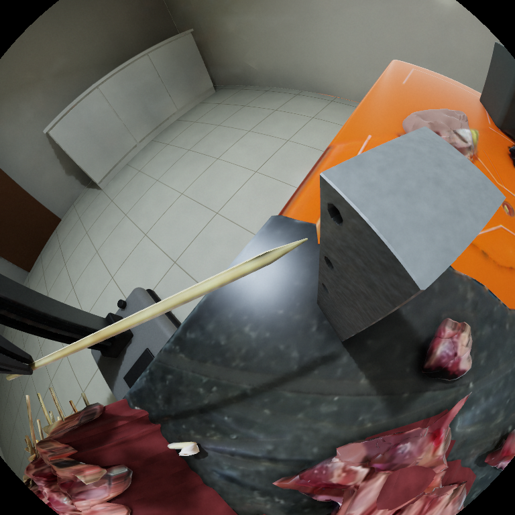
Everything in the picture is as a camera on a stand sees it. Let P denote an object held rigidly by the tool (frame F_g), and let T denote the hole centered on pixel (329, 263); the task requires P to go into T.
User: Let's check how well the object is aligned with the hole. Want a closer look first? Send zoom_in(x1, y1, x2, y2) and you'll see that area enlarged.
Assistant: zoom_in(230, 160, 360, 290)
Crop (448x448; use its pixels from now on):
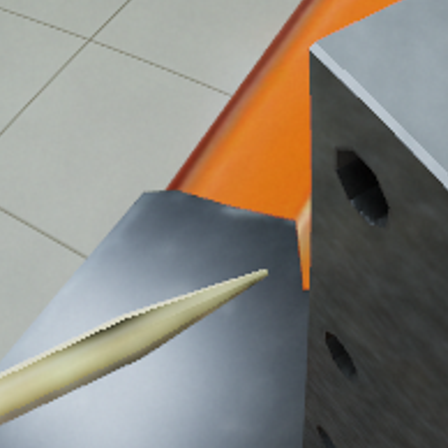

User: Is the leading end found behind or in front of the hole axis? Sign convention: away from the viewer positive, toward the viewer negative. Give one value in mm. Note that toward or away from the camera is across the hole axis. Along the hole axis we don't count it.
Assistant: 4.6

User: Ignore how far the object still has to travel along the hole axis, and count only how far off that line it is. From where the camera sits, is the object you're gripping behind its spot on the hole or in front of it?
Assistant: Behind

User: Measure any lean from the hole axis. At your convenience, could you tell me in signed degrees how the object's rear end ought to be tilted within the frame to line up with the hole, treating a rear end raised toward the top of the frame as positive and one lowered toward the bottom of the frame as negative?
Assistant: -4°

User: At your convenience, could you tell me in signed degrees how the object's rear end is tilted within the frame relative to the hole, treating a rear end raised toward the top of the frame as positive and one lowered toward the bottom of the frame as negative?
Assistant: +4°
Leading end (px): (266, 272)
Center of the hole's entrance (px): (341, 358)
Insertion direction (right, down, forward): [0.87, -0.50, 0.01]
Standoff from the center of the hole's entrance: 1.0 mm
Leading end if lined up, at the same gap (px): (333, 363)
